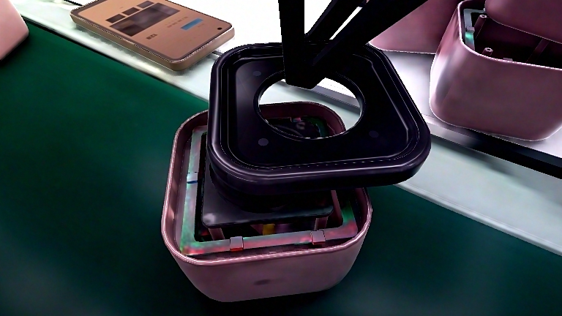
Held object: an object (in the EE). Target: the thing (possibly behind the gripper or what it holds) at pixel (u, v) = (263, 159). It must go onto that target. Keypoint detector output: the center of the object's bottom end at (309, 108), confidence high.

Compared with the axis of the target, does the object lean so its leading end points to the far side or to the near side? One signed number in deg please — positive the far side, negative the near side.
0.5

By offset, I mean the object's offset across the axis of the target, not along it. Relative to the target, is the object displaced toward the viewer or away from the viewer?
Away from the viewer

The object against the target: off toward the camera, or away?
away

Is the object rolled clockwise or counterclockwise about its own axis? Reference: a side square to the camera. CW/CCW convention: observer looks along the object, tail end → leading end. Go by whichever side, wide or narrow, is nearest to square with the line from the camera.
counterclockwise

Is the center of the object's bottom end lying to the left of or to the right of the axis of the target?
right

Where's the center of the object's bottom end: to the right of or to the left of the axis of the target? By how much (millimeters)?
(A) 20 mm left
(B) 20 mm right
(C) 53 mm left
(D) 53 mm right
B

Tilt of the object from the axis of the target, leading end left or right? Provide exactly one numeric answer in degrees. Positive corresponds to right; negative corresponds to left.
-1.3
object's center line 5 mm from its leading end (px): (310, 100)
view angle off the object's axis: 48.2°
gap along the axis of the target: 8 mm
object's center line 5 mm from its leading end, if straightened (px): (309, 100)
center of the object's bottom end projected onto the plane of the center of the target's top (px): (308, 121)
